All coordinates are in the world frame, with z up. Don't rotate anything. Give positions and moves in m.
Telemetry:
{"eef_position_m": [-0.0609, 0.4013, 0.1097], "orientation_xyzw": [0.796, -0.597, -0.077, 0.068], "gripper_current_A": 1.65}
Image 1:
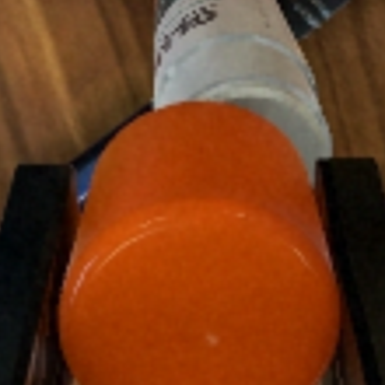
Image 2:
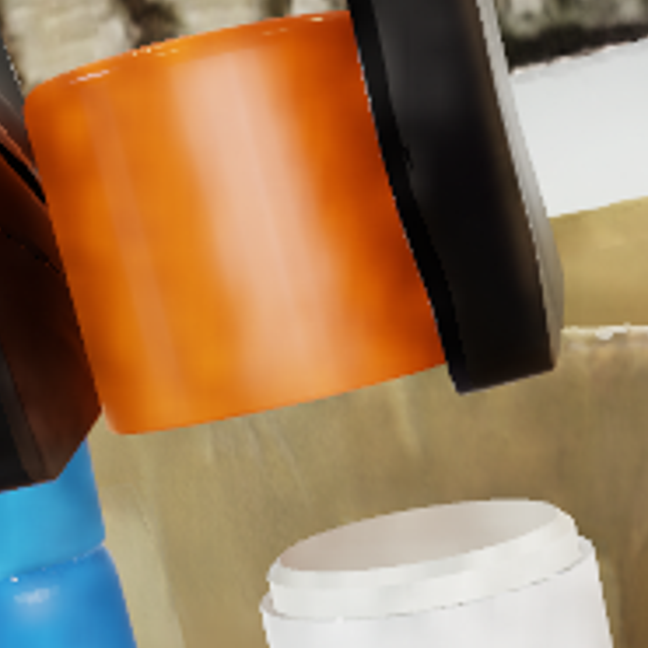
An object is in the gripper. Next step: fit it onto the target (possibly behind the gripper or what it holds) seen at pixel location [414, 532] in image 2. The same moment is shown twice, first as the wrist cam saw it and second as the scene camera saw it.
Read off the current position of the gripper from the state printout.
[-0.0609, 0.4013, 0.1097]

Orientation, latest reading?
[0.796, -0.597, -0.077, 0.068]
